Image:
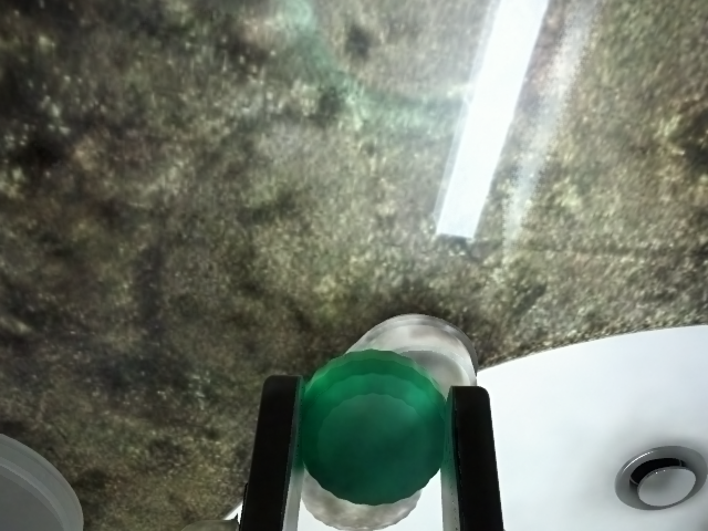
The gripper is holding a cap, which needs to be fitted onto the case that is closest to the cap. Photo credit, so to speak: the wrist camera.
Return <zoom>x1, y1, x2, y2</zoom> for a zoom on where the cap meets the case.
<zoom>160, 181, 510, 531</zoom>
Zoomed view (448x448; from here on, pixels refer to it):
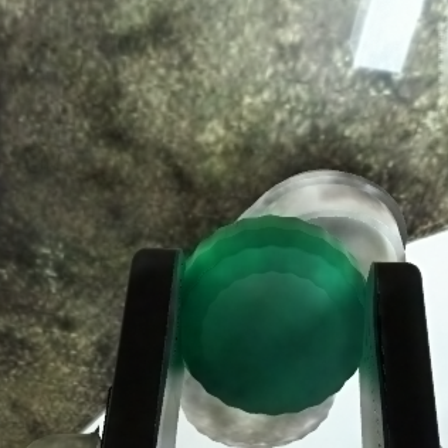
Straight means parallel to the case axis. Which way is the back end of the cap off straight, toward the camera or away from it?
Toward the camera, by 16.1°.
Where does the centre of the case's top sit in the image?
(328, 272)
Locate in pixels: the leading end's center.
(271, 304)
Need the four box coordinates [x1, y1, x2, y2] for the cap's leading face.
[173, 213, 369, 391]
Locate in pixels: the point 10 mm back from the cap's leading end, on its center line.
(272, 337)
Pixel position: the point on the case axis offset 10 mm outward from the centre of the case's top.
(334, 314)
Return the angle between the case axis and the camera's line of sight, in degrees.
42.3°
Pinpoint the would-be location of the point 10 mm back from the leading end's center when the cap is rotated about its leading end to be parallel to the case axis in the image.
(273, 351)
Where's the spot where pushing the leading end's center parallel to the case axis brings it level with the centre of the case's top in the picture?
(269, 273)
